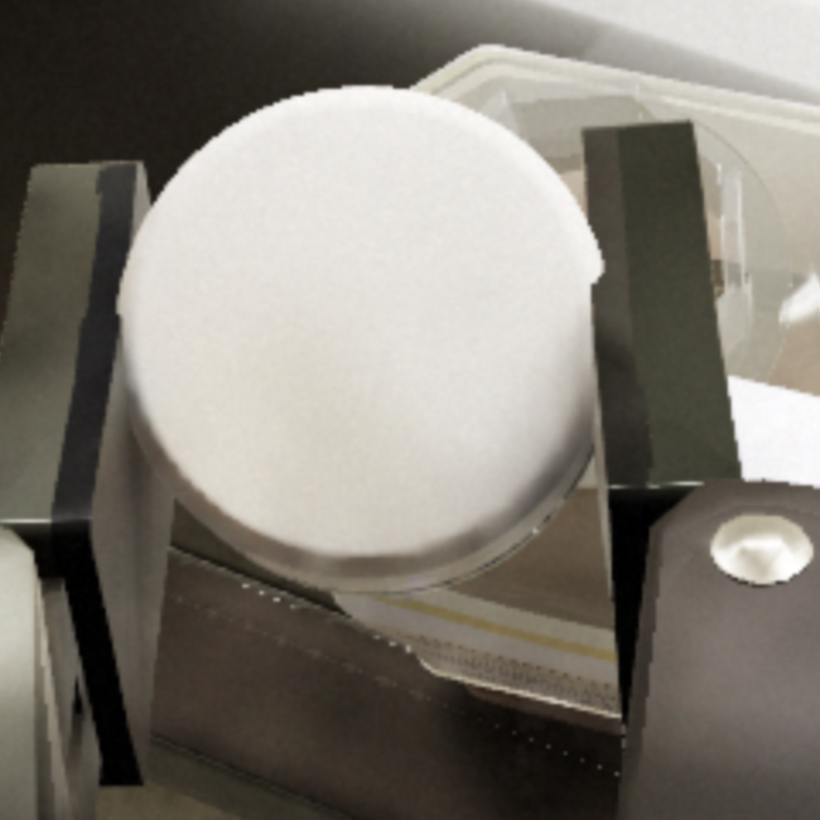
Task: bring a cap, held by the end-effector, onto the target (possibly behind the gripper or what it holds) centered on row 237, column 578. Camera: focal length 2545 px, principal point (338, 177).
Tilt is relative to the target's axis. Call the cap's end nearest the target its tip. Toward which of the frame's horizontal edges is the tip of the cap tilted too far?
Toward the top edge
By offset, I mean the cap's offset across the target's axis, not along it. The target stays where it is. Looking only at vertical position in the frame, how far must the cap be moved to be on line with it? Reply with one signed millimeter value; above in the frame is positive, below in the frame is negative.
+12 mm
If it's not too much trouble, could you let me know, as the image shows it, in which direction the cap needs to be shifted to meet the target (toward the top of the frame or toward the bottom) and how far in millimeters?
Toward the top of the frame, 12 mm
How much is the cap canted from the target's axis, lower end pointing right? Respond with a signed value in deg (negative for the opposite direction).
-4
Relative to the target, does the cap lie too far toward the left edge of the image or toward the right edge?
It lies too far toward the left edge.
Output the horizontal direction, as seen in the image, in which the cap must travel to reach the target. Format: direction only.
right
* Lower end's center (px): (381, 364)
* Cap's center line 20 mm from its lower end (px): (360, 335)
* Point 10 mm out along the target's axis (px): (571, 207)
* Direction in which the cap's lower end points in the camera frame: [0.08, 0.16, 0.98]
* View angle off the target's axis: 13 deg
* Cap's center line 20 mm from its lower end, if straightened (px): (339, 309)
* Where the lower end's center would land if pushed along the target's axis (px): (410, 403)
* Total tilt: 6 deg
